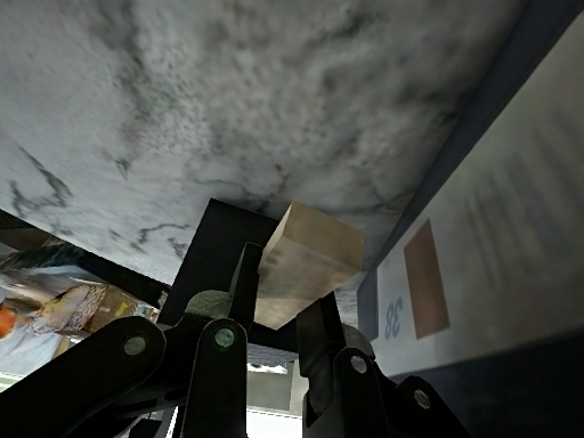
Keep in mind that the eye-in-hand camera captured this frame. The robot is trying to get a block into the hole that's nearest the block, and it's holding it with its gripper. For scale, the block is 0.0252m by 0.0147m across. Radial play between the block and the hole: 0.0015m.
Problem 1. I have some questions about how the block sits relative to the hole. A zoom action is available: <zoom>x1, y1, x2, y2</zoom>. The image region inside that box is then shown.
<zoom>190, 180, 370, 360</zoom>
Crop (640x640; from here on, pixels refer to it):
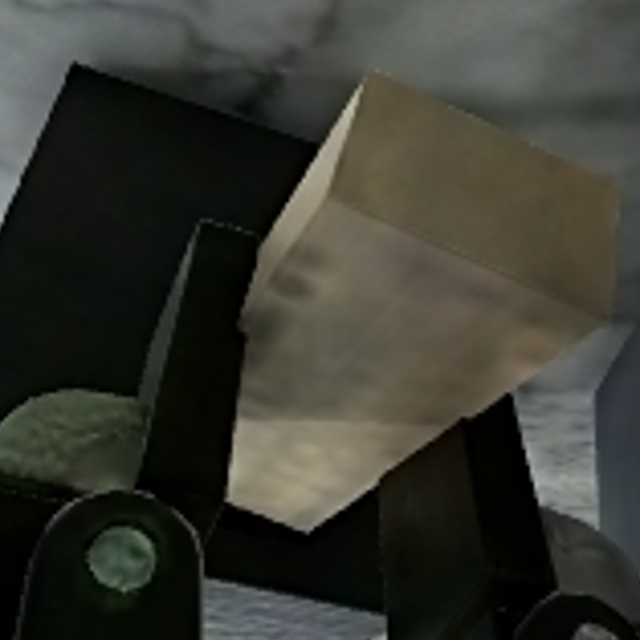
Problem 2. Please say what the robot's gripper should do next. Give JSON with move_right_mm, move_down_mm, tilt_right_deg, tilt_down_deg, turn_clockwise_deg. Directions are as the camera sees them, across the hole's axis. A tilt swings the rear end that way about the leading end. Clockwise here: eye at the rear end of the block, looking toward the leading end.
{"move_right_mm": 0.0, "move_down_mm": 0.4, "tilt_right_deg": 0, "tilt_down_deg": 0, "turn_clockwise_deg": -8}
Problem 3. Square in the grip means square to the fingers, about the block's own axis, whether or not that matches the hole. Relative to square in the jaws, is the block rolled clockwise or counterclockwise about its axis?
Clockwise
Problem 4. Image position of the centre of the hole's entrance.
[234, 466]
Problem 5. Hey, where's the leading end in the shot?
[243, 453]
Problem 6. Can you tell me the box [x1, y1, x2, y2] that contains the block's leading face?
[142, 375, 334, 535]
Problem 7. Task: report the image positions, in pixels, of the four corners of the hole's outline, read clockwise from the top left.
[157, 387], [330, 432], [313, 548], [124, 505]
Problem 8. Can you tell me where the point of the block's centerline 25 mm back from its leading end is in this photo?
[297, 395]
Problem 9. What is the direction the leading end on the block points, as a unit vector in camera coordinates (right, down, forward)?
[-0.37, 0.56, 0.74]
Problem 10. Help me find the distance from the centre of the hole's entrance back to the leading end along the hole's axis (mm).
5
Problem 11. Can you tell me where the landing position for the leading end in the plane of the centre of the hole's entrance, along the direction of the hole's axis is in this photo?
[234, 463]
